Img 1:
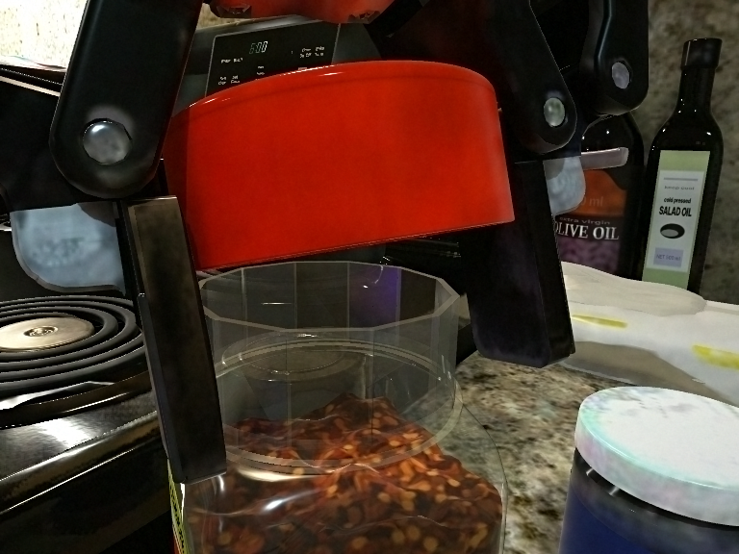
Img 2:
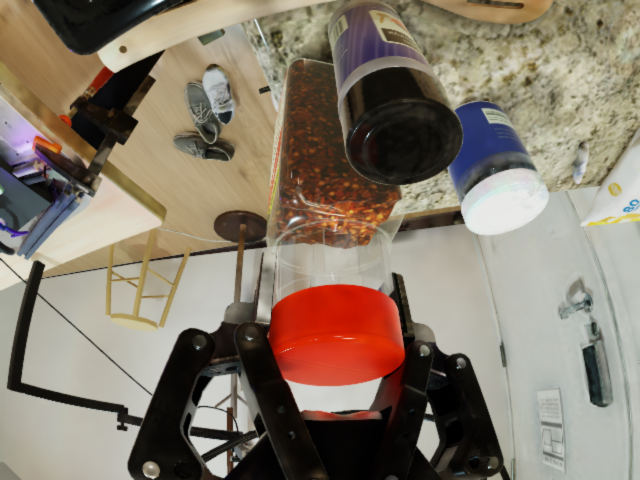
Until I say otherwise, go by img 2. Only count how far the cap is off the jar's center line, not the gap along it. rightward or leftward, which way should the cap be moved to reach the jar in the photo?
rightward
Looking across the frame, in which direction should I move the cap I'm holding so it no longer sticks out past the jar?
To the right.
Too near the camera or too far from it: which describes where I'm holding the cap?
Too far from it.
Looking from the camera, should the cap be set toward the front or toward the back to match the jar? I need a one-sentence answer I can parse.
It should be set toward the front.
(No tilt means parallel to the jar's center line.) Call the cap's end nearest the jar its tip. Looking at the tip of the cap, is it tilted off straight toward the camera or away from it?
Away
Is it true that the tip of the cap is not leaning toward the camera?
Yes
